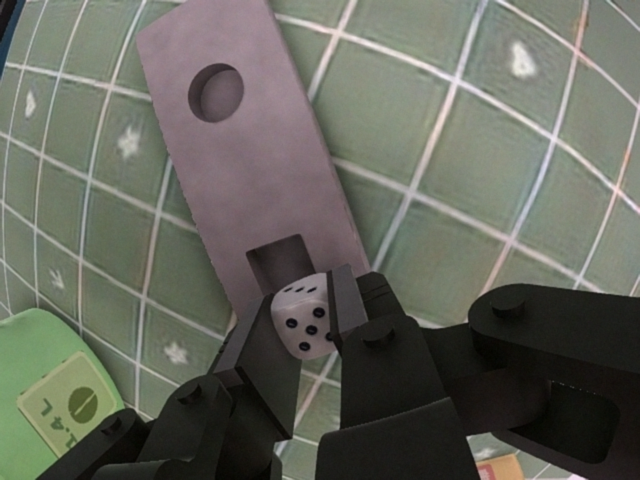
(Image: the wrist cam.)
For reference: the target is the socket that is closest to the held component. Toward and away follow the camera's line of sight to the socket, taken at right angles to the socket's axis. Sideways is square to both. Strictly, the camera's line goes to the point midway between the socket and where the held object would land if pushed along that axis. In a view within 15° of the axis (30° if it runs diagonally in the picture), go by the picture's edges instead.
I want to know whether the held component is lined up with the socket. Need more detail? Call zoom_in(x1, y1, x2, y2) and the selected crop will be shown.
zoom_in(220, 150, 490, 420)
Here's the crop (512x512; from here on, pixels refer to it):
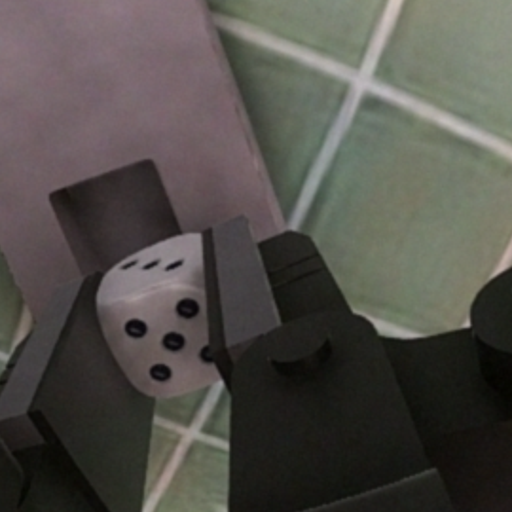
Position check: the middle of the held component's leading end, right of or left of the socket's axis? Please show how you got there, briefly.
Leading end at (177, 289), socket at (119, 229)
Gap along the axis ≈ 18.6 mm
Pushed straight in, it lands at (190, 246)
Its miss has a component of 71.3 px right
Scale that way ≈ 5.28 px/mm
Offset = 71.3 / 5.28 = 13.5 mm
=> Right
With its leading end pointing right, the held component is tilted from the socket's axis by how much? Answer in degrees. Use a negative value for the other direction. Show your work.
Leading end at (177, 289)
10 mm back along its center line: (175, 317)
If it were straight, that would be at (168, 318)
The difference has a component of 5.9 px right
At about 6.86 px/mm, that's 5.9 / 6.86 = 0.9 mm
Its rear end leans asin(0.9 / 10) = 5° that way, so its leading end points left
=> -5
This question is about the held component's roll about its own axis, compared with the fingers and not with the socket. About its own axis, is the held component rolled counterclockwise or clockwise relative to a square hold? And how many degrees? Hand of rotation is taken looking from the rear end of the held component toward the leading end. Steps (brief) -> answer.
Across its leading end, its midline runs from (128, 308) to (227, 268)
Square in the fingers, that would run from (128, 307) to (227, 269)
So it's rolled about 1° counterclockwise
=> 1° counterclockwise
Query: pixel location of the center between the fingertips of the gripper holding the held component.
(176, 326)
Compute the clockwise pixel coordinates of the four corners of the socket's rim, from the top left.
(46, 193), (152, 156), (194, 264), (90, 294)
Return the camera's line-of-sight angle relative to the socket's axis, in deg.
24
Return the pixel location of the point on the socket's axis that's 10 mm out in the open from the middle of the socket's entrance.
(107, 248)
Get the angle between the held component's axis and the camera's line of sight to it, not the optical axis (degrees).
25
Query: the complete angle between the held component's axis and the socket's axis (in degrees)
6
